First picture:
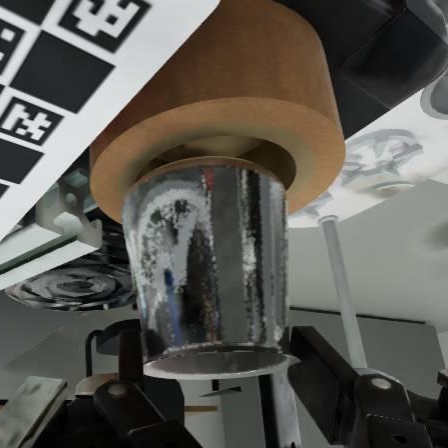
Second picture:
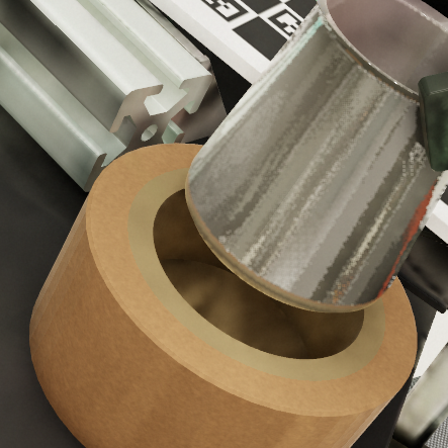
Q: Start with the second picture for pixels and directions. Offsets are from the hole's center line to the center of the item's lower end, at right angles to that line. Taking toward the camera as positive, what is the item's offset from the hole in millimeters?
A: -7.0 mm
